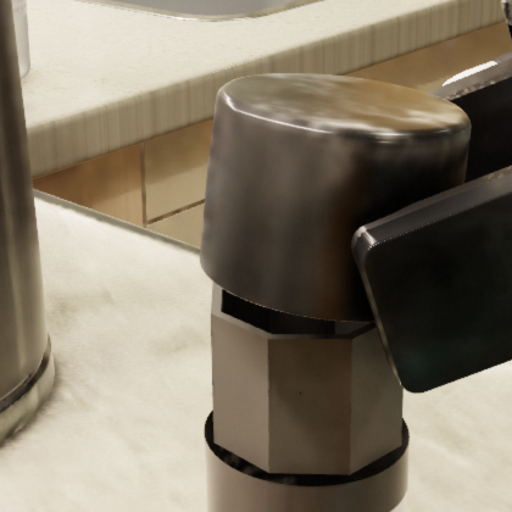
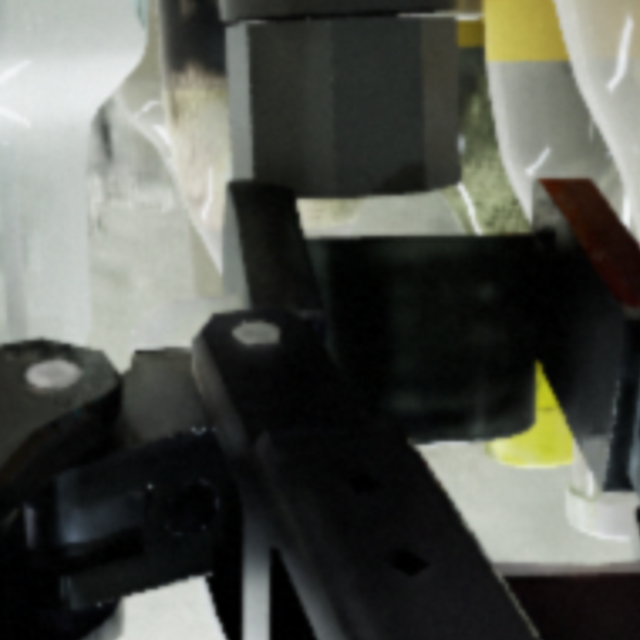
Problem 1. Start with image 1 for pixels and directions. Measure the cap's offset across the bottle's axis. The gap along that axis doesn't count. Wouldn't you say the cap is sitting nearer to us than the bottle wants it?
Yes

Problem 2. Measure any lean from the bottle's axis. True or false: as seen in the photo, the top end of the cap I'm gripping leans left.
False

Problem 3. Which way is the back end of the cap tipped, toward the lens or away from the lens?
Away from the lens

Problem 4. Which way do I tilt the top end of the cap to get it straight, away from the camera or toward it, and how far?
Toward the camera, 3 degrees

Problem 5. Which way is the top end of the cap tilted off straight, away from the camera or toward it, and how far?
Away from the camera, 3 degrees

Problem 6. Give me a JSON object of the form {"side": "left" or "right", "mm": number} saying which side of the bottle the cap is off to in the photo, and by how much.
{"side": "right", "mm": 2}
